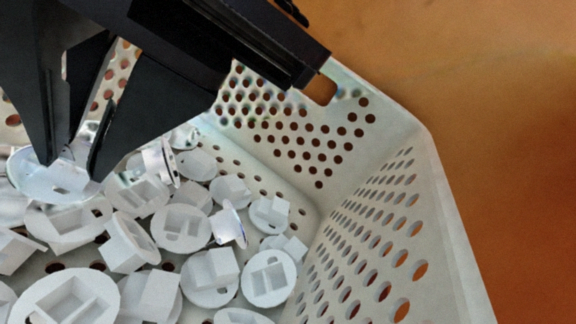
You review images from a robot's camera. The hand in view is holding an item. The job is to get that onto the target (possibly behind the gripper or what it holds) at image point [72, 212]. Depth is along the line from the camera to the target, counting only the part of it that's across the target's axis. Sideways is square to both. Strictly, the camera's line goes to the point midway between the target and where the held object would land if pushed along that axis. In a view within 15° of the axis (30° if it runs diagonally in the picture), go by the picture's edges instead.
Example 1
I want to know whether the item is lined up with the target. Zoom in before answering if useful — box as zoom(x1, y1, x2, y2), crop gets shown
zoom(0, 90, 200, 290)
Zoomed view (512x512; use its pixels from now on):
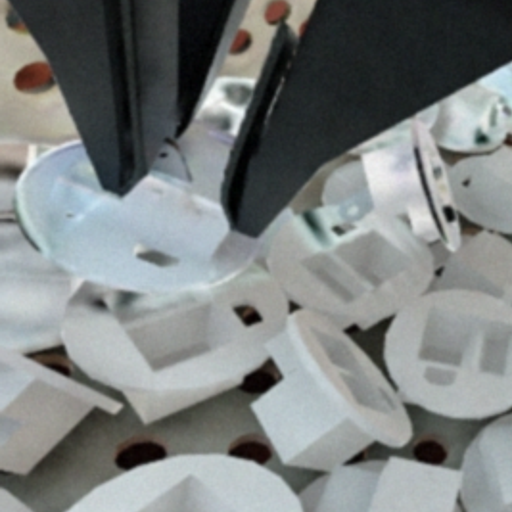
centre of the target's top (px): (185, 312)
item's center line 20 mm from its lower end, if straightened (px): (158, 127)
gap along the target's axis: 21.2 mm
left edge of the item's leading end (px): (13, 196)
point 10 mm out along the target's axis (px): (190, 277)
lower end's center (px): (149, 218)
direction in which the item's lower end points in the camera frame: [-0.65, 0.65, 0.39]
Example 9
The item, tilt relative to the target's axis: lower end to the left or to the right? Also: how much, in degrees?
left, 11.7 degrees
